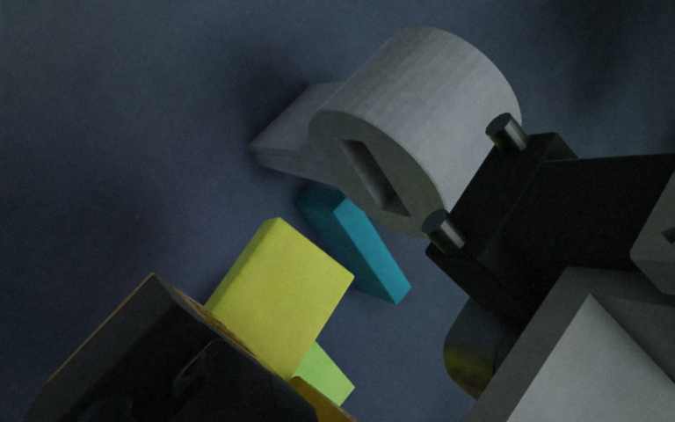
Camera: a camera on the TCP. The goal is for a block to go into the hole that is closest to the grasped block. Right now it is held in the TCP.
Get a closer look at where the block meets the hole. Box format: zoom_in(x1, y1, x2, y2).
zoom_in(130, 70, 460, 400)
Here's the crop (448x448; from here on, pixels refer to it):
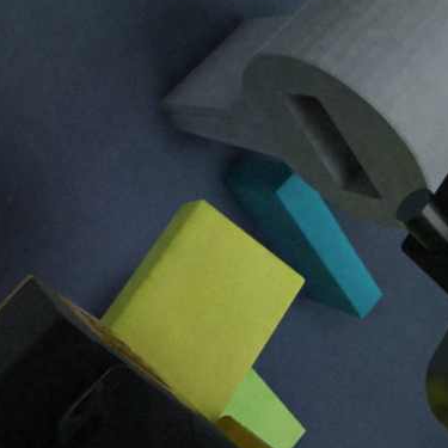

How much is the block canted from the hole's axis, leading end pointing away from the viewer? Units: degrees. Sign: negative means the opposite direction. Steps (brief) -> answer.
Leading end at [245, 239]
30 mm back along its center line: [169, 353]
If it were straight, that would be at [153, 340]
The difference has a component of 0.2 px away from the viewer
At about 0.61 px/mm, that's 0.2 / 0.61 = 0.3 mm
Its rear end leans asin(0.3 / 30) = 1° that way, so its leading end points toward the viewer
Final answer: -1

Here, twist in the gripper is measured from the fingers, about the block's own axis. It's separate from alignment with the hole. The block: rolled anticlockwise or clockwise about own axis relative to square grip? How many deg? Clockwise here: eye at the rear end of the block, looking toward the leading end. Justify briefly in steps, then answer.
Across its leading end, its midline runs from [193, 198] to [295, 279]
Square in the fingers, that would run from [196, 198] to [291, 279]
So it's rolled about 7° anticlockwise
Final answer: 7° anticlockwise

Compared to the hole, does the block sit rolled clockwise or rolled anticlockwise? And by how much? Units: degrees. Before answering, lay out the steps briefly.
Across its leading end, its midline runs from [193, 198] to [295, 279]
Matched to the hole, that would run from [204, 198] to [283, 277]
So it's rolled about 20° anticlockwise
Final answer: 20° anticlockwise

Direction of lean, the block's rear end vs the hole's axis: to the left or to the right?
Right

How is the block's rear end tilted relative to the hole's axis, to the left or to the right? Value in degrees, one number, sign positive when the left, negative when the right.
-8

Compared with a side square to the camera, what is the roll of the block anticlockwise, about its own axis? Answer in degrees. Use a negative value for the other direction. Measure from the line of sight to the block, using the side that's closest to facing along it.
-16

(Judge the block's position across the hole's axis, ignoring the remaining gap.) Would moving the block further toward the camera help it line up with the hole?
No
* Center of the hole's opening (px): [331, 146]
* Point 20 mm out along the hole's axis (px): [278, 204]
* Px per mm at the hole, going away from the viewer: 1.8
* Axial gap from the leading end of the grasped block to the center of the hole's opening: 32.3 mm
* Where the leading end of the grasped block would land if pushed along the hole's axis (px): [333, 143]
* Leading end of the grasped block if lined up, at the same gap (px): [244, 242]
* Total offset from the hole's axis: 2.0 mm
